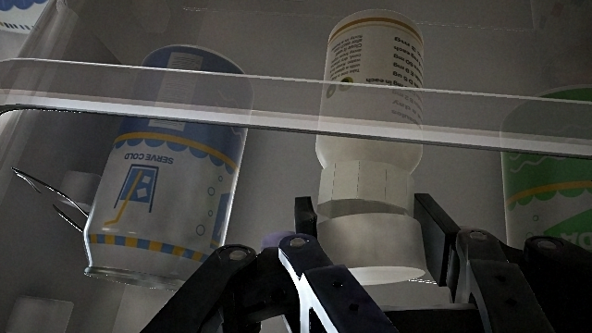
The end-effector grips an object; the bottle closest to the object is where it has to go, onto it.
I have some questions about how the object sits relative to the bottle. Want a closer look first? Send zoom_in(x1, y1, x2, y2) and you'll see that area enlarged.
zoom_in(260, 130, 450, 320)
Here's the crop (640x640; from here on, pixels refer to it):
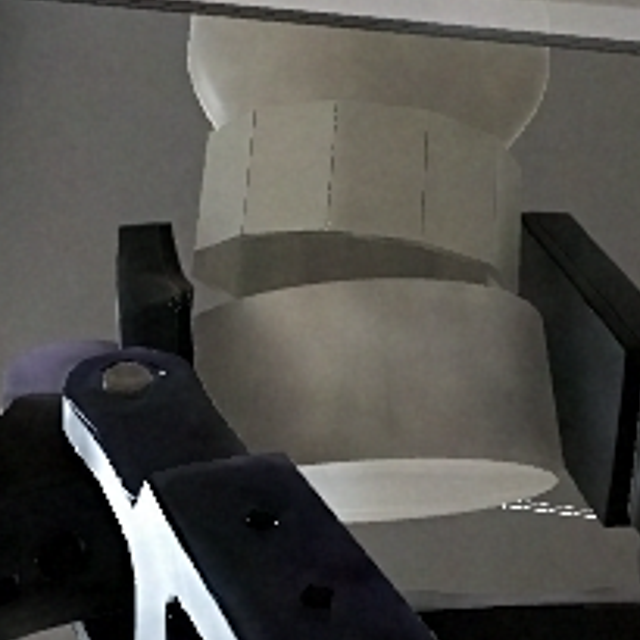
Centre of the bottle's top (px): [348, 285]
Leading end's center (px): [350, 336]
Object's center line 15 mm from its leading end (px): [363, 463]
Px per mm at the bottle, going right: 8.6
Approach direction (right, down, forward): [0.14, -0.92, 0.37]
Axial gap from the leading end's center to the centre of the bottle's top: 4.8 mm
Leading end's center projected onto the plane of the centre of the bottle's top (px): [353, 297]
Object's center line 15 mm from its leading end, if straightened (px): [340, 463]
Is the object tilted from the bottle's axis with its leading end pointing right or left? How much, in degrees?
Left, 10 degrees
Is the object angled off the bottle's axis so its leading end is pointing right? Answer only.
No
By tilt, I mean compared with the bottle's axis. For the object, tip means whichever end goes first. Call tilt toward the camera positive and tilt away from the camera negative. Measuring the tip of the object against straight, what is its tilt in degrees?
-2°
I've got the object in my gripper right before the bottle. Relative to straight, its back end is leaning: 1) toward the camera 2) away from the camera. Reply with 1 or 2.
1
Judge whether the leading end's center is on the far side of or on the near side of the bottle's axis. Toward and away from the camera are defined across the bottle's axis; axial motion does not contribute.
Far side
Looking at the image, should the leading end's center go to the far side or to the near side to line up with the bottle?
Near side
